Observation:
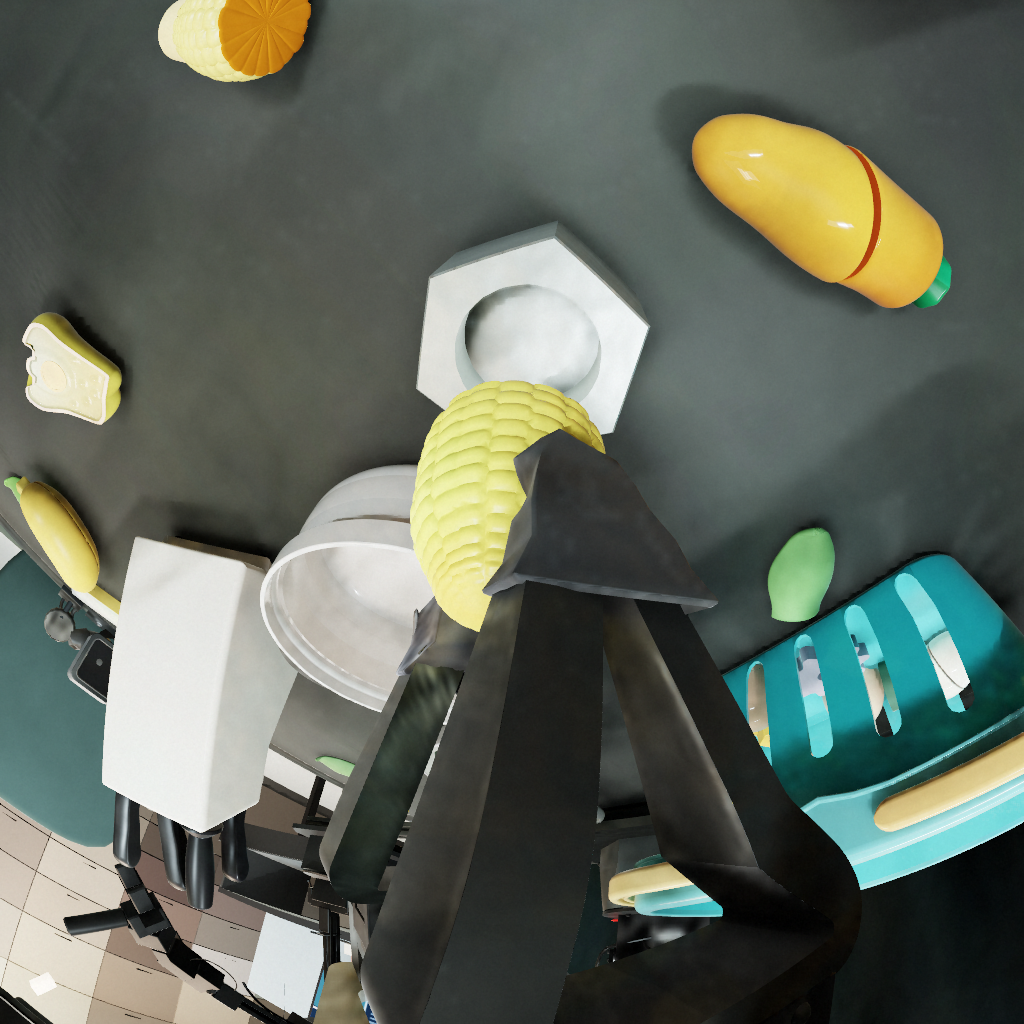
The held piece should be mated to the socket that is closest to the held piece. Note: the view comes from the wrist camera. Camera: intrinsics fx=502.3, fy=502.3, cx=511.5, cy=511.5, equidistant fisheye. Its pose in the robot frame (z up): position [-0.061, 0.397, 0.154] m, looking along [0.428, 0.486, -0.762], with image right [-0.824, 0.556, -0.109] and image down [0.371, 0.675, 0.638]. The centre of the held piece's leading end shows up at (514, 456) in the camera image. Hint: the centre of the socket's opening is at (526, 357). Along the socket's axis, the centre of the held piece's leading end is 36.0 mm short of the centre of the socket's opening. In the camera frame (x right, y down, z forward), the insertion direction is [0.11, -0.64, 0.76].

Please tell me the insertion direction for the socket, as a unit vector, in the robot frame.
[0.00, 0.00, -1.00]

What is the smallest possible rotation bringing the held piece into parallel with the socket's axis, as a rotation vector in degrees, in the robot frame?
[5, -3, 0]

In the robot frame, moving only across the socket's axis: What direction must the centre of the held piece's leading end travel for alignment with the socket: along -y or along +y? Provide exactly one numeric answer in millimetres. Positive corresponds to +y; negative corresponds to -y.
-6

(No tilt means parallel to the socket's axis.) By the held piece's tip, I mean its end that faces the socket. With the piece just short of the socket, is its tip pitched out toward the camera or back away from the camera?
Out toward the camera

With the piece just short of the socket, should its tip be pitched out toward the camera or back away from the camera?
Back away from the camera

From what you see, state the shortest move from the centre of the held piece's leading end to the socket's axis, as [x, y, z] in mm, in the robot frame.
[-3.4, -6.3, 0.0]

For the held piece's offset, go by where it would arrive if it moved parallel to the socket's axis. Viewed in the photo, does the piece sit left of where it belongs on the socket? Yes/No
No

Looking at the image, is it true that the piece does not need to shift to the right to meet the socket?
Yes

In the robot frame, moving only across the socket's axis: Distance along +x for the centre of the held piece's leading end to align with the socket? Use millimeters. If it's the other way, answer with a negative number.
-3

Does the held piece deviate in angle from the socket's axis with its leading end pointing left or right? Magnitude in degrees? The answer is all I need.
Left, 1 degree

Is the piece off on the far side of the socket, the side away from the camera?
Yes
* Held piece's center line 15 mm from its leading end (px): (506, 507)
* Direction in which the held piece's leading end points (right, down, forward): [0.10, -0.71, 0.70]
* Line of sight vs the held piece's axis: 39 degrees
